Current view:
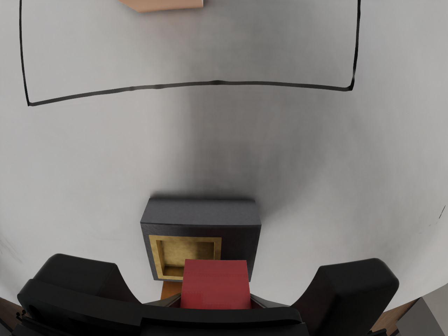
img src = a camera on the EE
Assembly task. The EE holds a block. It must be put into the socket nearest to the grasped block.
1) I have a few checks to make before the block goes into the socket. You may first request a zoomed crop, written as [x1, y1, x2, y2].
[70, 106, 300, 336]
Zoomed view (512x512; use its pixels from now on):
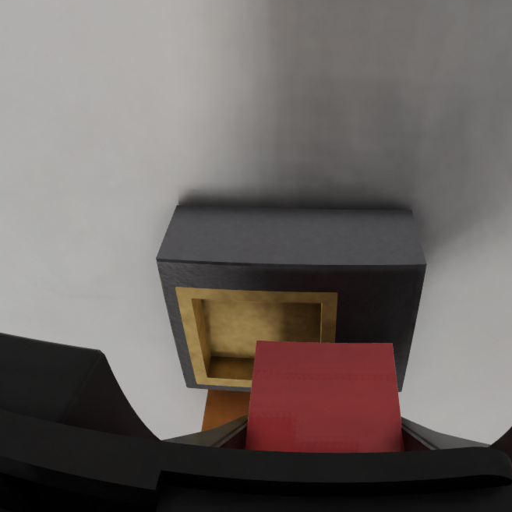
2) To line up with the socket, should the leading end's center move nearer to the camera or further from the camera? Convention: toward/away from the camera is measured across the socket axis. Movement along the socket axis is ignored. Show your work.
Leading end at [323, 378], socket at [259, 344]
Gap along the axis ≈ 15.2 mm
Pushed straight in, it lands at [322, 343]
Its miss has a component of 3.6 px nearer to the camera
Scale that way ≈ 1.88 px/mm
Offset = 3.6 / 1.88 = 1.9 mm
=> Further
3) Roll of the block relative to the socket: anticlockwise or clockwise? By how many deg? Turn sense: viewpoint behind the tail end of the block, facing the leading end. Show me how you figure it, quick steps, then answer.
Across its leading end, its midline runs from [260, 376] to [385, 378]
Matched to the socket, that would run from [260, 376] to [385, 378]
So it's rolled about 0°
=> 0 deg
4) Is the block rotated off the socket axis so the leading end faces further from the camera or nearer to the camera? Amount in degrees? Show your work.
If it were straight, the block would be seen about 53° from end-on
It's seen about 57° from end-on
Its tail end leans 57 - 53 = 4° further from the camera, so its leading end points nearer to the camera
=> 4 deg nearer
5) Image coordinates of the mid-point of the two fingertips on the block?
[319, 425]
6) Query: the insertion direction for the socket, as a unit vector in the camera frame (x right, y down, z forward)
[-0.04, -0.44, 0.90]
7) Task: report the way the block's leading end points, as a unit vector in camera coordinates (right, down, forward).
[-0.03, -0.50, 0.86]
